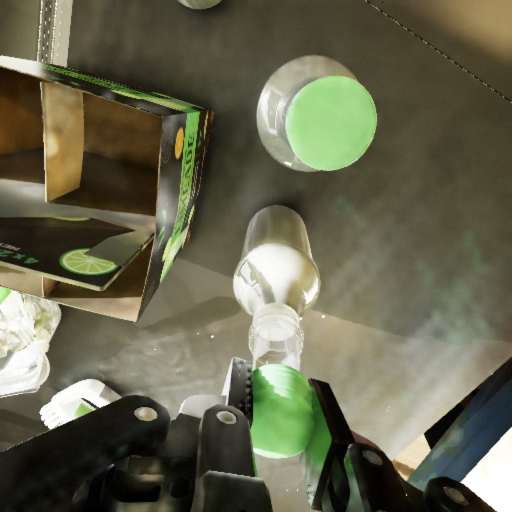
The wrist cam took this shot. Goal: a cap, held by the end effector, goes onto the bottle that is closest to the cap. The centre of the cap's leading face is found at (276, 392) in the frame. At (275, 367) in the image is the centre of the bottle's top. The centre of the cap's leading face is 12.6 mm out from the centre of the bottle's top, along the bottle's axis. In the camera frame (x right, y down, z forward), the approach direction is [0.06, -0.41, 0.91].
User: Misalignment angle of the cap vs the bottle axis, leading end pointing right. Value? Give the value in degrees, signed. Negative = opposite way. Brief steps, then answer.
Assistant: Leading end at (276, 392)
10 mm back along its center line: (276, 412)
If it were straight, that would be at (276, 414)
The difference has a component of 0.2 px right
At about 2.94 px/mm, that's 0.2 / 2.94 = 0.1 mm
Its rear end leans asin(0.1 / 10) = 1° that way, so its leading end points left
=> -1
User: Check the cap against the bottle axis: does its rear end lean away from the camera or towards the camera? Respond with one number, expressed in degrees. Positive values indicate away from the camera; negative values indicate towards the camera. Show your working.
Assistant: Leading end at (276, 392)
10 mm back along its center line: (276, 412)
If it were straight, that would be at (276, 414)
The difference has a component of 1.8 px towards the camera
At about 2.13 px/mm, that's 1.8 / 2.13 = 0.8 mm
Its rear end leans asin(0.8 / 10) = 5° that way, so its leading end points away from the camera
=> -5
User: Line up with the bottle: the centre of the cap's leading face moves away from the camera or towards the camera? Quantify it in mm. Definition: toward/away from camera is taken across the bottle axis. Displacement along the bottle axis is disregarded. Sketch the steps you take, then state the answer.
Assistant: Leading end at (276, 392), bottle at (275, 367)
Gap along the axis ≈ 12.6 mm
Pushed straight on, it lands at (276, 367)
Its miss has a component of 0.2 px away from the camera
Scale that way ≈ 1.94 px/mm
Offset = 0.2 / 1.94 = 0.1 mm
=> Towards, 0.1 mm
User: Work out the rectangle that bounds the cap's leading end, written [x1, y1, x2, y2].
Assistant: [242, 363, 310, 418]
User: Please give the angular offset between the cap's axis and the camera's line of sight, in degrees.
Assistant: 41 deg
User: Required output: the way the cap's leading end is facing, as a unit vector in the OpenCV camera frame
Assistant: [0.05, -0.33, 0.94]
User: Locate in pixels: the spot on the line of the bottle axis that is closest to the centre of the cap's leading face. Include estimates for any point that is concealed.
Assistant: (275, 391)
